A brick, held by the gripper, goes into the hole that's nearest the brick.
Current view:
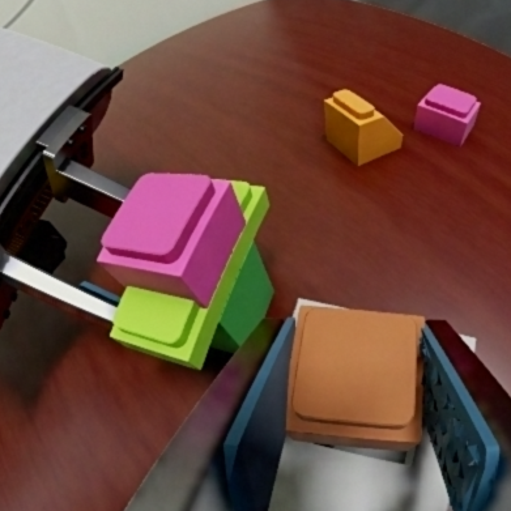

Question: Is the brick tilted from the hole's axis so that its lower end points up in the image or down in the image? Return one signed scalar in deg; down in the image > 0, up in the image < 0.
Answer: 4
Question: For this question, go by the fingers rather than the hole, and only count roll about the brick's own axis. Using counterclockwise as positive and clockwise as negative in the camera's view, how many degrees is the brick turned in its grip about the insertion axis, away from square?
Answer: -5°
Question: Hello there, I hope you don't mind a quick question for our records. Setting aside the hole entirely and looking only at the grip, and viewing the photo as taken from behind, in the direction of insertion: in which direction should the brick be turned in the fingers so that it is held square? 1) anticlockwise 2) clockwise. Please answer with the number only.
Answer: 1
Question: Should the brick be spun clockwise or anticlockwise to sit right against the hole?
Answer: clockwise
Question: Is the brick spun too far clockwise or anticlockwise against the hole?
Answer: anticlockwise
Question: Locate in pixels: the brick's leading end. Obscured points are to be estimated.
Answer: (354, 391)
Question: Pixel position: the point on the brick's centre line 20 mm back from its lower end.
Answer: (356, 368)
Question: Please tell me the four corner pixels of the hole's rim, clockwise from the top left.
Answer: (322, 326), (433, 351), (411, 466), (291, 437)
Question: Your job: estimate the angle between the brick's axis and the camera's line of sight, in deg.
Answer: 15°
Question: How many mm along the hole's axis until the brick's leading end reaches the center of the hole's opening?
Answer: Hard to tell from nearly end-on: probably 0 to 8 mm. A look from the side would help.
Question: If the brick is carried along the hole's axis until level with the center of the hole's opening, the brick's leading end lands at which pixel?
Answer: (354, 392)
